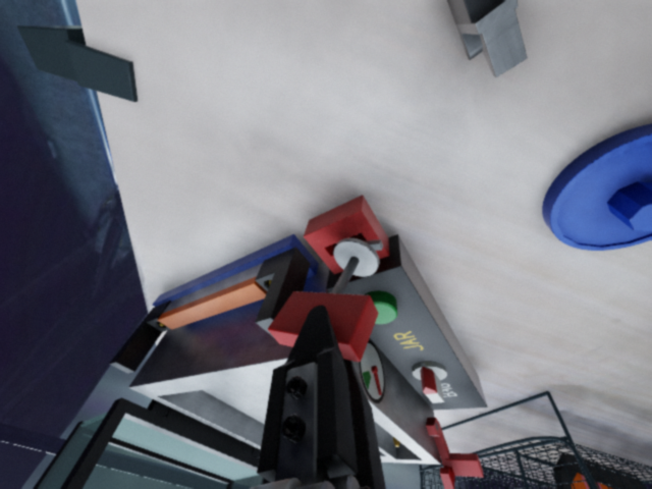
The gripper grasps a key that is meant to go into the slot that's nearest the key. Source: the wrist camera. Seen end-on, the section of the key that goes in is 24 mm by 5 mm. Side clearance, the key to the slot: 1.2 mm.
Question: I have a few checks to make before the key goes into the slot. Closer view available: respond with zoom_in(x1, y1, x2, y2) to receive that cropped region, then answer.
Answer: zoom_in(300, 170, 450, 320)
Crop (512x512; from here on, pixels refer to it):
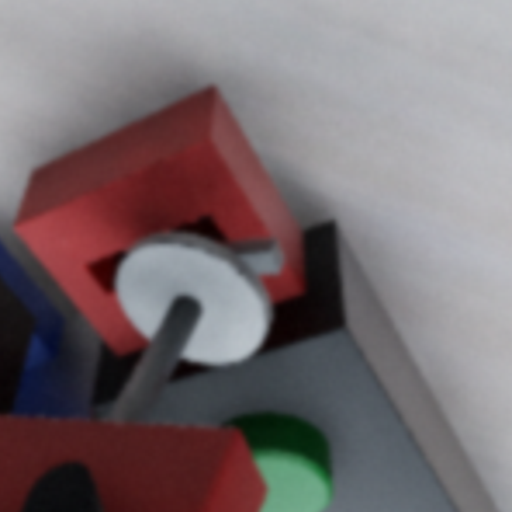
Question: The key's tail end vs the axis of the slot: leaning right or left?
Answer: Left
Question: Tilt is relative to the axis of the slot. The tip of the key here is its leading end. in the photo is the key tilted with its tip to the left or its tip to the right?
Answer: right
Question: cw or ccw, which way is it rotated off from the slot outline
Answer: cw
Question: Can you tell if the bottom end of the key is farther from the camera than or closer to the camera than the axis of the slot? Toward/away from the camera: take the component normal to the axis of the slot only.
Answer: Closer
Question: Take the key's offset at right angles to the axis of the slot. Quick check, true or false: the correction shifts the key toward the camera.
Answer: False
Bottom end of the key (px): (219, 248)
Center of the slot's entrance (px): (155, 256)
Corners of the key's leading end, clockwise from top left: (156, 243), (278, 232), (287, 254), (165, 263)
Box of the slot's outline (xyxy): [85, 216, 230, 293]
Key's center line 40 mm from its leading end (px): (125, 423)
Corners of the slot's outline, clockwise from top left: (85, 265), (210, 216), (230, 246), (106, 293)
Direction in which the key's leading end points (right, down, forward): [0.43, -0.62, 0.65]
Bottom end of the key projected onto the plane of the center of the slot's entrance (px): (220, 219)
